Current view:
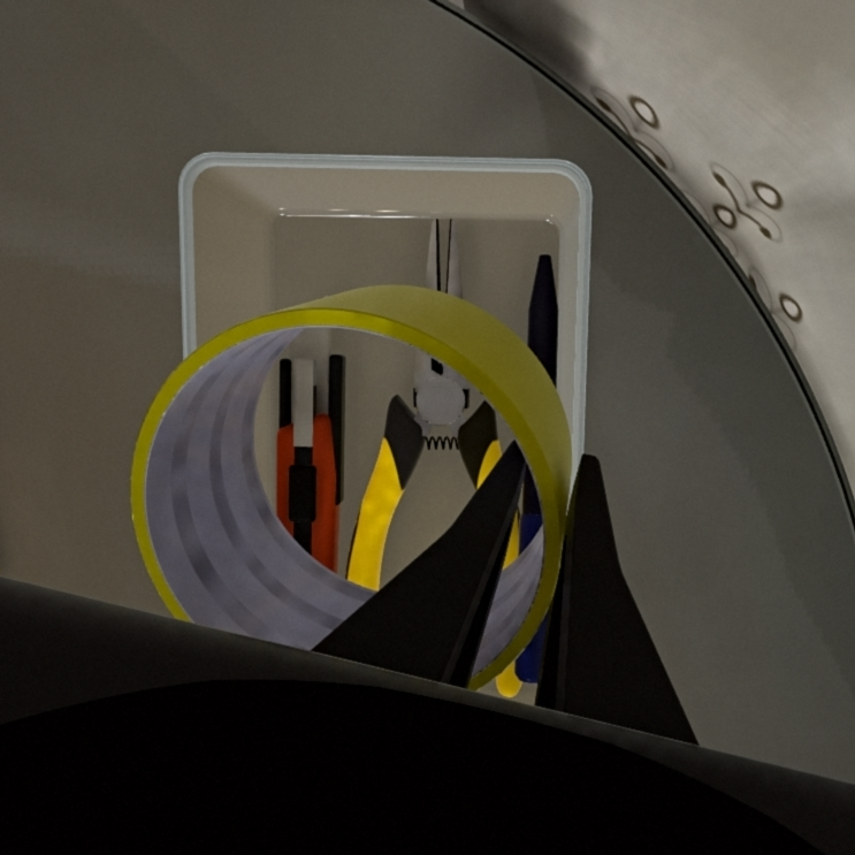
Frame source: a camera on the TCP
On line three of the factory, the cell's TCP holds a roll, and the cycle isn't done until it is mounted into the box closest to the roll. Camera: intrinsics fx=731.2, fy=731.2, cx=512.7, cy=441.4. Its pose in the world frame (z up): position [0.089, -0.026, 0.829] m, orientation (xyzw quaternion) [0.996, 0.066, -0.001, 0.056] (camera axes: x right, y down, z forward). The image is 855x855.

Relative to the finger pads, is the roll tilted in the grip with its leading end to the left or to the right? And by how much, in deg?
Left, 0.1°
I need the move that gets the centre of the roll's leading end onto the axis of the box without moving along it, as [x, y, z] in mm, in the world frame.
[-5.7, -10.7, 0.0]
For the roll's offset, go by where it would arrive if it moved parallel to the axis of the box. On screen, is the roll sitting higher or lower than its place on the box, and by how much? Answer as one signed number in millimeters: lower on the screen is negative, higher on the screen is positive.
+9.8 mm
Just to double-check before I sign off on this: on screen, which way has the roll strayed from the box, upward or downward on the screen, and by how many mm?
Upward, 9.8 mm
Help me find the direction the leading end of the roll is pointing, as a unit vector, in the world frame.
[0.08, 0.19, -0.98]
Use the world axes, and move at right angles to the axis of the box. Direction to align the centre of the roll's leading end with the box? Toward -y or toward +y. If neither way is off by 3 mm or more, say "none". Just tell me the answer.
-y
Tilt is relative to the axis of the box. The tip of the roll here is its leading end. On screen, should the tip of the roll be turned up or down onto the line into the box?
down
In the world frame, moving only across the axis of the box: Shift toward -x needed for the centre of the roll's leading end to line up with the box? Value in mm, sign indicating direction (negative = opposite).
+5.7
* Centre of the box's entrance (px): (382, 488)
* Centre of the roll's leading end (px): (402, 456)
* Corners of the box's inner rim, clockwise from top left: (184, 160), (583, 168), (563, 787), (201, 778)
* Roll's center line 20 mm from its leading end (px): (379, 484)
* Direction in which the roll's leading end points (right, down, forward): [0.12, -0.29, 0.95]
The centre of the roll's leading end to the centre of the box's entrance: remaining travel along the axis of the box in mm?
Can't tell exactly from nearly end-on: roughly 0 to 17 mm. A side view would settle it.
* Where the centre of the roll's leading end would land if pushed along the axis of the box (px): (408, 451)
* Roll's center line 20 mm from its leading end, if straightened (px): (388, 468)
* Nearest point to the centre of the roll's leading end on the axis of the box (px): (375, 495)
